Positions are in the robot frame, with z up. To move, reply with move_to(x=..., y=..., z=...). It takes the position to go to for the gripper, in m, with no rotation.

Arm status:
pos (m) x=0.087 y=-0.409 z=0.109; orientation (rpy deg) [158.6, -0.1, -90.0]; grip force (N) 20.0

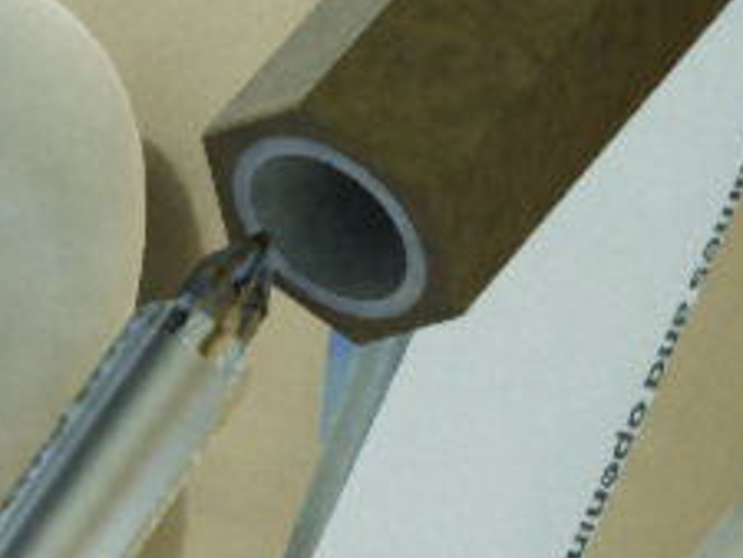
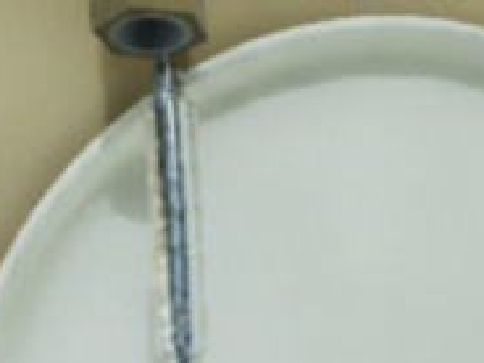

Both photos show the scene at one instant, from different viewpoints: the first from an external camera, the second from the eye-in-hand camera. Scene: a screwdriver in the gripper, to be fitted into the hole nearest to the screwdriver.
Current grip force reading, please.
20.0 N
